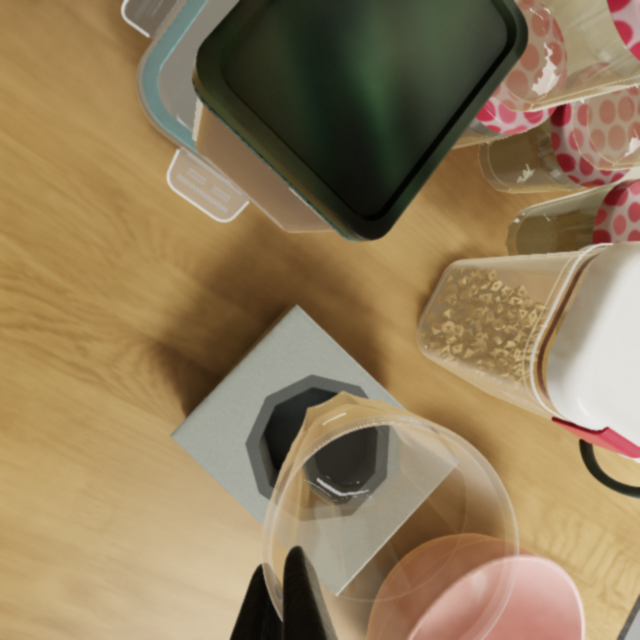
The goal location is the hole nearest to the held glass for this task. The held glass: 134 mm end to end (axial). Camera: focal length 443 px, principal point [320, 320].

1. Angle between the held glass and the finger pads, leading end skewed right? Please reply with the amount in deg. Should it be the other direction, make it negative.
-3
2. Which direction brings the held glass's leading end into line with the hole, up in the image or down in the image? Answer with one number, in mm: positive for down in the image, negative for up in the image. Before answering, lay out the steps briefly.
Leading end at [348, 446], hole at [319, 448]
Gap along the axis ≈ 2.0 mm
Pushed straight in, it lands at [348, 446]
Its miss has a component of 1.8 px up in the image
Scale that way ≈ 1.61 px/mm
Offset = 1.8 / 1.61 = 1.1 mm
=> 1.1
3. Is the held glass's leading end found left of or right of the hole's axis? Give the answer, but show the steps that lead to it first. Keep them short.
Leading end at [348, 446], hole at [319, 448]
Gap along the axis ≈ 2.0 mm
Pushed straight in, it lands at [348, 446]
Its miss has a component of 28.7 px right
Scale that way ≈ 1.59 px/mm
Offset = 28.7 / 1.59 = 18.1 mm
=> right
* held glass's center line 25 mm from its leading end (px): [352, 457]
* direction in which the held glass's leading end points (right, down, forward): [-0.04, 0.04, 1.00]
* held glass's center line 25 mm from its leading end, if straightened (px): [352, 457]
